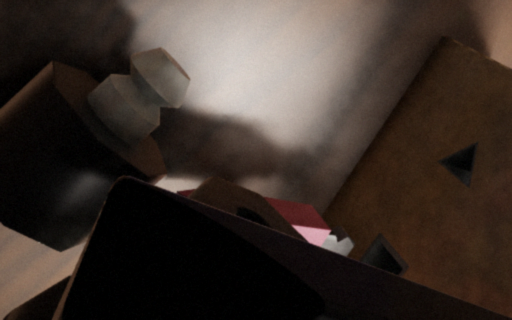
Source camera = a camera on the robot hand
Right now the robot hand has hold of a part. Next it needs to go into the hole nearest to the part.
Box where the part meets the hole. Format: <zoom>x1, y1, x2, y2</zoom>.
<zoom>250, 130, 440, 320</zoom>
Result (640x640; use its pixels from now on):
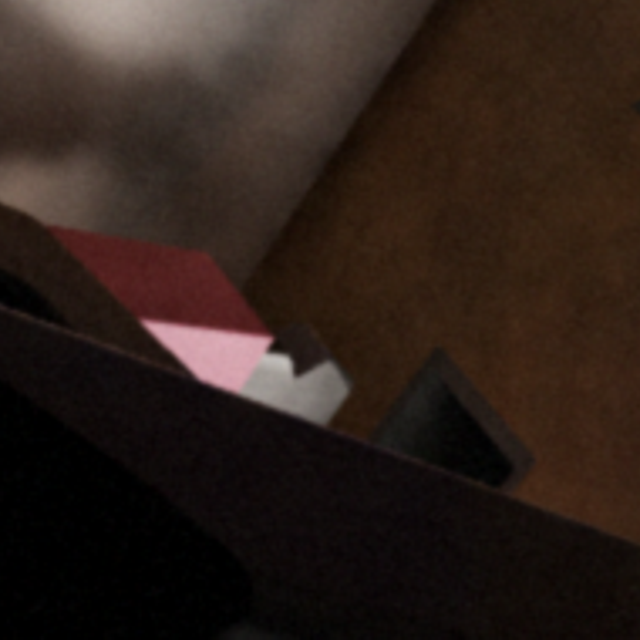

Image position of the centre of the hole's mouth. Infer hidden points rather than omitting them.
(406, 500)

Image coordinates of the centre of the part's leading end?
(316, 401)

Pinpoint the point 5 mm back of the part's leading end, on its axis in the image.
(276, 397)

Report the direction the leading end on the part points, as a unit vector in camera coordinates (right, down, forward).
[0.81, 0.19, 0.56]

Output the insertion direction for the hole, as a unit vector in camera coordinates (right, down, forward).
[0.81, 0.20, 0.55]

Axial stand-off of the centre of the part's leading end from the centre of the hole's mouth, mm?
12.6 mm

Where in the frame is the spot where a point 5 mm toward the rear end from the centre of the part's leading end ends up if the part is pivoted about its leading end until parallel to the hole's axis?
(276, 396)

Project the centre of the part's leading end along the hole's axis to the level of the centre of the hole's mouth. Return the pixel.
(412, 413)

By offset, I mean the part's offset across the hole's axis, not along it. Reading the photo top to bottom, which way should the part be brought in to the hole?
Toward the bottom

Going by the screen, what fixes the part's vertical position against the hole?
Bring it lower

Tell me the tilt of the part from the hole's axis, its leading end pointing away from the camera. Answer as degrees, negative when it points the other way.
0.7

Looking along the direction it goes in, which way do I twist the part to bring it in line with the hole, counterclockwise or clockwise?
Twist it 1.7° clockwise.
